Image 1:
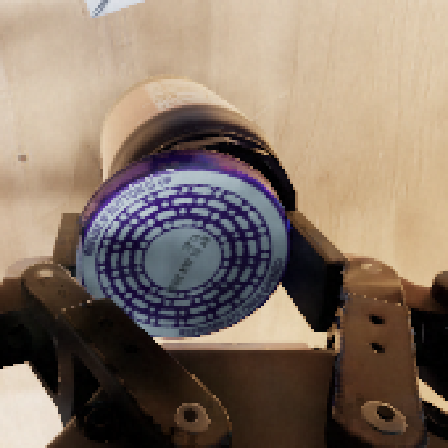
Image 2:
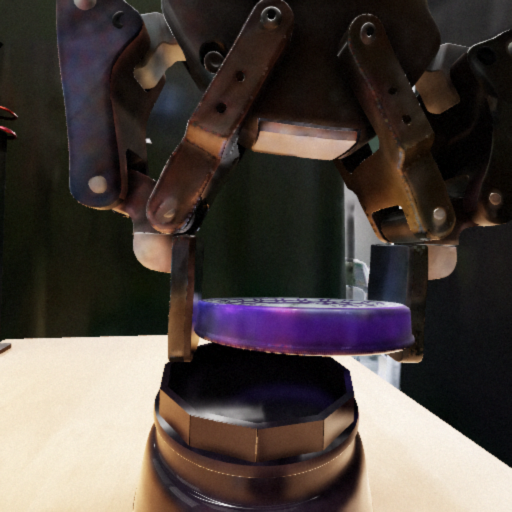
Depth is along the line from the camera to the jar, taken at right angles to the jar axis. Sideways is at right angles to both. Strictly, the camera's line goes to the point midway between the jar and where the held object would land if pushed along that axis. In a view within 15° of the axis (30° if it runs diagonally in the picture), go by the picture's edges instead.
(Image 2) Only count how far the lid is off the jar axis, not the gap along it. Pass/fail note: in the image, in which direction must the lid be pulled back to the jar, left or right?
Left
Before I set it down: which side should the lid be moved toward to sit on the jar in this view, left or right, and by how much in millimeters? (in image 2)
Left, 12.7 millimeters
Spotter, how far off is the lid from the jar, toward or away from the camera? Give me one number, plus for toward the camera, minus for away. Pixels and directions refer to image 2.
-3.2 mm
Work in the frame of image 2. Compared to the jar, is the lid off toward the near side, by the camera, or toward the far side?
Toward the far side, 3.2 mm.
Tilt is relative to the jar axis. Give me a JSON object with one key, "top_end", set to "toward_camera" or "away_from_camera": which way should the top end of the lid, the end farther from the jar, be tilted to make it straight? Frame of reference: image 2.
{"top_end": "toward_camera"}
